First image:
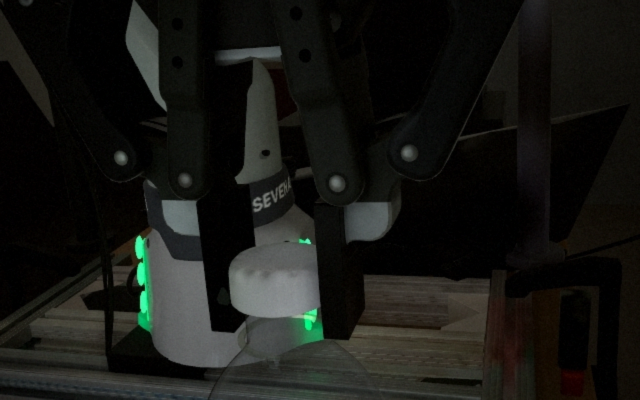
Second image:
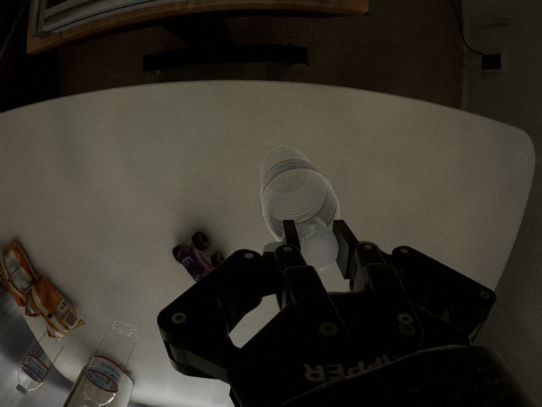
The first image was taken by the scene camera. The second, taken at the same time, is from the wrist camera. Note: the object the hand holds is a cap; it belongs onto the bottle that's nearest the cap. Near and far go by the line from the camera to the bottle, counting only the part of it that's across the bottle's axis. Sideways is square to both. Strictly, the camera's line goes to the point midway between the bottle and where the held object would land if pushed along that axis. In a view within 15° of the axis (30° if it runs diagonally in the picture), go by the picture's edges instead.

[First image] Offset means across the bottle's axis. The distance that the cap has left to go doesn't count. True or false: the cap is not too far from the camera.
True
